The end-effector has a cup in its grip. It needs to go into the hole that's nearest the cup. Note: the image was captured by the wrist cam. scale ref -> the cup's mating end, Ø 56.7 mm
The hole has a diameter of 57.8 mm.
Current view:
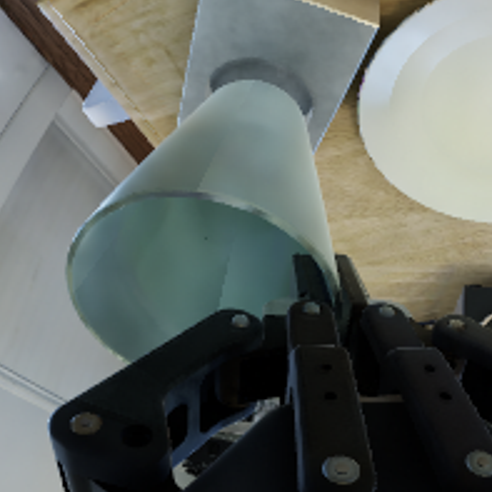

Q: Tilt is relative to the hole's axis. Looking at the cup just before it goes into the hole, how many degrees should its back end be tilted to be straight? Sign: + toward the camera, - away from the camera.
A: -19°
